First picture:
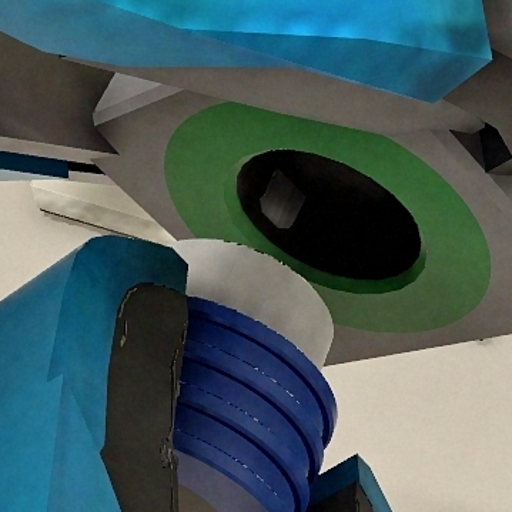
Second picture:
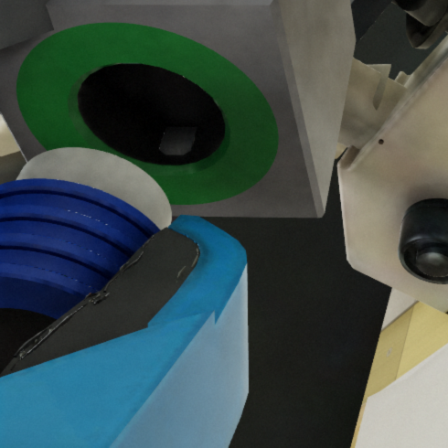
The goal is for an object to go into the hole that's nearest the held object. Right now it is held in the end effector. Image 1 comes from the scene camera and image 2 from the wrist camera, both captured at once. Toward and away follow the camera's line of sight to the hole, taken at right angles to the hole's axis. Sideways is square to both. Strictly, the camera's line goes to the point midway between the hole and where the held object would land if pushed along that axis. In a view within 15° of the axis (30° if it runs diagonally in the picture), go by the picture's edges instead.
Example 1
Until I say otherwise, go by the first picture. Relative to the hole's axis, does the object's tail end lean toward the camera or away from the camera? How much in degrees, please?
toward, 5 degrees
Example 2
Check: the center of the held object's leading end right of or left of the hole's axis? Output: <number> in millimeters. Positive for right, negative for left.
-6.8
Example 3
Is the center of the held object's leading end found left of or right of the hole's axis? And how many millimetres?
left, 6.8 mm
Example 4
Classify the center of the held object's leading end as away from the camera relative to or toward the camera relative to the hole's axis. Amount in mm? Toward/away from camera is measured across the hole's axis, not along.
toward, 1.4 mm
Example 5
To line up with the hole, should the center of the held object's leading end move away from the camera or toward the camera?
away
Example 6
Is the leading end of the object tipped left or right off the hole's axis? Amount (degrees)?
left, 3 degrees
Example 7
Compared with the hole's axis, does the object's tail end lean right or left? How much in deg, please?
right, 3 degrees
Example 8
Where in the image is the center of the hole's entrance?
(323, 223)
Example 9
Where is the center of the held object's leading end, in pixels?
(238, 302)
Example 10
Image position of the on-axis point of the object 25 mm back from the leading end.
(183, 431)
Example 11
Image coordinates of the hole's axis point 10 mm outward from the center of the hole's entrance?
(301, 270)
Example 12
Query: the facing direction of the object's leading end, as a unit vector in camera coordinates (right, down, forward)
[0.30, -0.77, 0.57]
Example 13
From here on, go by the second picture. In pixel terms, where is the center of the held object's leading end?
(97, 200)
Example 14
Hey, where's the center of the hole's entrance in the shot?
(149, 121)
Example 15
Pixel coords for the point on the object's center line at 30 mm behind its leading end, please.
(46, 311)
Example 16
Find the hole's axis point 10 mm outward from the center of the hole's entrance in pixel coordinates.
(137, 154)
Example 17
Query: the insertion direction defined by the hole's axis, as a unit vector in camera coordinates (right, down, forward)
[0.03, -0.73, 0.68]
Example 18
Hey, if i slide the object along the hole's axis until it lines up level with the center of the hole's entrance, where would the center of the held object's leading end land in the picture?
(124, 129)
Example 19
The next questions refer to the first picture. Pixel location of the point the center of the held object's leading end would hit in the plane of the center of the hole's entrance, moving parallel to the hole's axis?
(288, 201)
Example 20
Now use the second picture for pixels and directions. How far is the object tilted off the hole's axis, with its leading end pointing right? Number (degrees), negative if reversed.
3
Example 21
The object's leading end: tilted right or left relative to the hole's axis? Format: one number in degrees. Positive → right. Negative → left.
3
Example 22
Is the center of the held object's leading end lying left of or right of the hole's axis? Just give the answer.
left
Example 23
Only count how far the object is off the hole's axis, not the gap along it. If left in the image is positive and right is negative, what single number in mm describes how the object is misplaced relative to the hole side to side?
+4.6 mm
